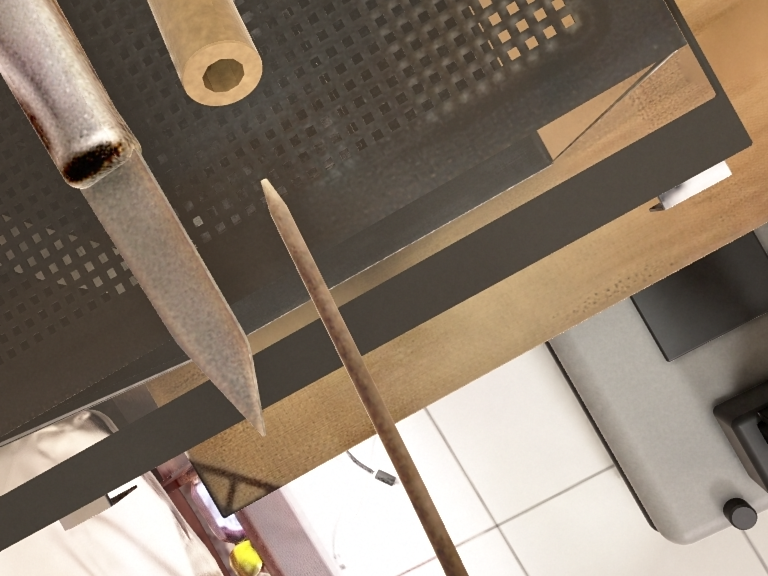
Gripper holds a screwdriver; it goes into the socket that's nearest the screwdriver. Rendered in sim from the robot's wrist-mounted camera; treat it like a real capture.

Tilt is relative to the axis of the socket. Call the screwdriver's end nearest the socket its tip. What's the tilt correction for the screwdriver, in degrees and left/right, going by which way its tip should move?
2° right
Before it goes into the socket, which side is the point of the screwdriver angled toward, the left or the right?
It's angled toward the left.
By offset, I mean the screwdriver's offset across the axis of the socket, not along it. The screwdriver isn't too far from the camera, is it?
Yes, it is.
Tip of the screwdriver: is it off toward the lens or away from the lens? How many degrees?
Toward the lens, 9°
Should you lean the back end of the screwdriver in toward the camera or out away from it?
toward
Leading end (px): (264, 180)
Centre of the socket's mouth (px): (223, 75)
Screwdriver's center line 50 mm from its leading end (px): (360, 378)
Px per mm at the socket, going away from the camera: 3.2
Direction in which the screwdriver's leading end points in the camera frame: [-0.45, -0.87, 0.21]
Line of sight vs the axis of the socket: 46°
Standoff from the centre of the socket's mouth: 25.6 mm
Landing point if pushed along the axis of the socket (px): (228, 99)
